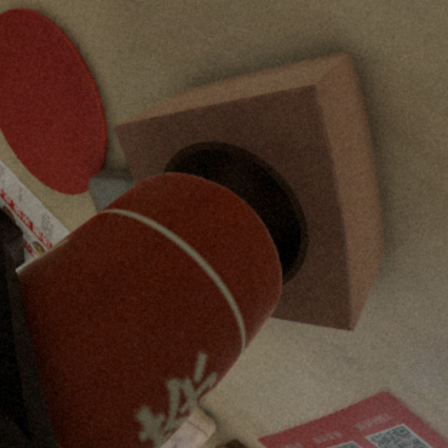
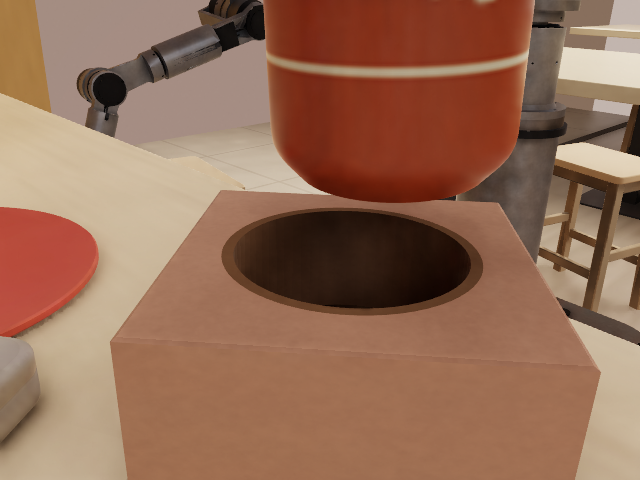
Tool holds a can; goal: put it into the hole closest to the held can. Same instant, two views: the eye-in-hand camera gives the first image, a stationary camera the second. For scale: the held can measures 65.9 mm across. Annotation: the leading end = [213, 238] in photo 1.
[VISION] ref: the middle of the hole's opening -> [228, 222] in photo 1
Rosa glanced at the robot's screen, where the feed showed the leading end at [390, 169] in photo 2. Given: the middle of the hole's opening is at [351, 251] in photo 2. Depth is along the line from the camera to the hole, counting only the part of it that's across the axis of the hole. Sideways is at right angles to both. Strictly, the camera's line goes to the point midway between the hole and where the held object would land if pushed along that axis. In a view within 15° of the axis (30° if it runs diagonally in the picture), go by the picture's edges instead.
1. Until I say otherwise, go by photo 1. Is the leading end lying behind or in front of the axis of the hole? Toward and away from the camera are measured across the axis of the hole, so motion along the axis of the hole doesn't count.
In front
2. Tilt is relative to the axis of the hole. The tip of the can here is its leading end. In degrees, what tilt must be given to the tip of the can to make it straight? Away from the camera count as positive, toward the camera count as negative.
+4°
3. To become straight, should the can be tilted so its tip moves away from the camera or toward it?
It should be tilted so its tip moves away from the camera.
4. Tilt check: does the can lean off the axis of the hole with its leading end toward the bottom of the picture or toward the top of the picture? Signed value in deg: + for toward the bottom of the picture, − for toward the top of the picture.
-1
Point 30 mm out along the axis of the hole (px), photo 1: [187, 263]
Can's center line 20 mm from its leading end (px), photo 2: [392, 98]
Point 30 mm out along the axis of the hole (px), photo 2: [356, 148]
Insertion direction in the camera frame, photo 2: [-0.02, 0.92, 0.39]
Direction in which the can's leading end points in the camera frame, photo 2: [0.02, 0.90, 0.43]
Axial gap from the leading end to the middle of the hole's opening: 2.26 cm
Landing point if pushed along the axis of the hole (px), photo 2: [385, 243]
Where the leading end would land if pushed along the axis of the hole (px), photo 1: [243, 208]
